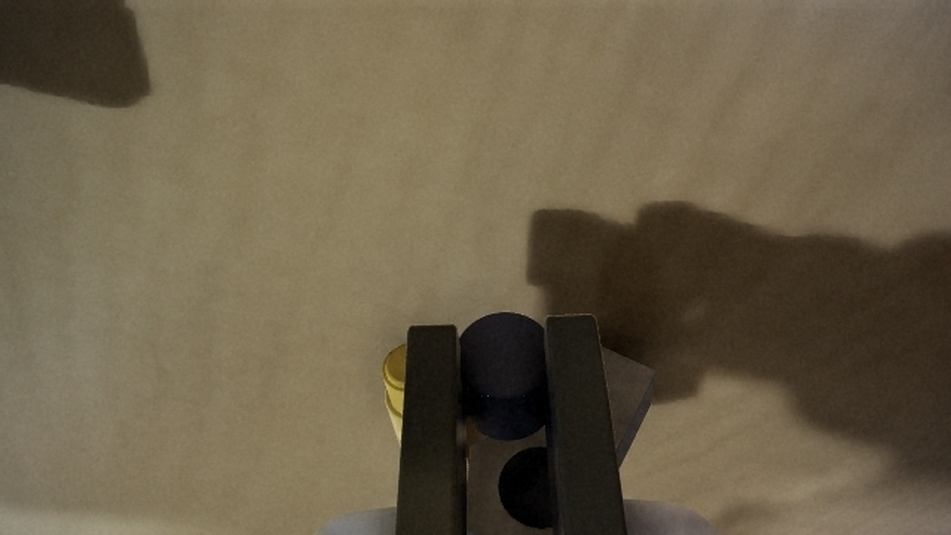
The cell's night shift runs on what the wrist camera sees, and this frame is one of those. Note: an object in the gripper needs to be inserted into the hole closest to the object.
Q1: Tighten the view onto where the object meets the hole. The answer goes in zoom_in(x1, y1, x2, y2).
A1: zoom_in(350, 235, 650, 535)
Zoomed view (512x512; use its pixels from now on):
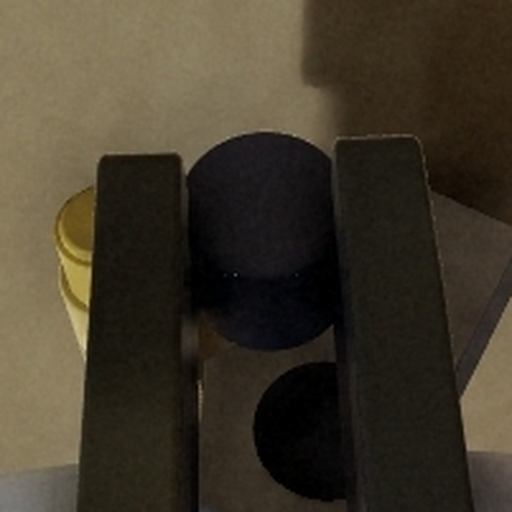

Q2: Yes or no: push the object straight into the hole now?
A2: No. Tilt the object's rear end 5° to the far side, pivoting on its leading end. Move the object 4.9 mm right and 3.1 mm to the near side. Then guide it straight in.

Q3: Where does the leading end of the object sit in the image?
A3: [269, 276]

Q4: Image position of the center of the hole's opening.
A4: [326, 428]

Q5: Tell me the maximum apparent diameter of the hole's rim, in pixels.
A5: 148

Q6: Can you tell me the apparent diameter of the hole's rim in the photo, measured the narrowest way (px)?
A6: 138

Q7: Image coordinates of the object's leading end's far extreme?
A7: [266, 207]

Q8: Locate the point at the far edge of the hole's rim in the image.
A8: [320, 361]

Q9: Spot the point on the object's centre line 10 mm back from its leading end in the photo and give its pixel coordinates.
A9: [265, 226]

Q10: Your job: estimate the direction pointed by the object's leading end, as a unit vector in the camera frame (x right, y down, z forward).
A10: [0.08, 0.61, 0.79]

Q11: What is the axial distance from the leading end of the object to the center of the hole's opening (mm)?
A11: 27.8

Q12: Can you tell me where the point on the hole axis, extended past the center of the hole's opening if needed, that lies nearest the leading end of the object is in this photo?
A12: [321, 301]

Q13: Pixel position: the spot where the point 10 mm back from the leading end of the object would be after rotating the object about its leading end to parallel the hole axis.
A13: [264, 218]
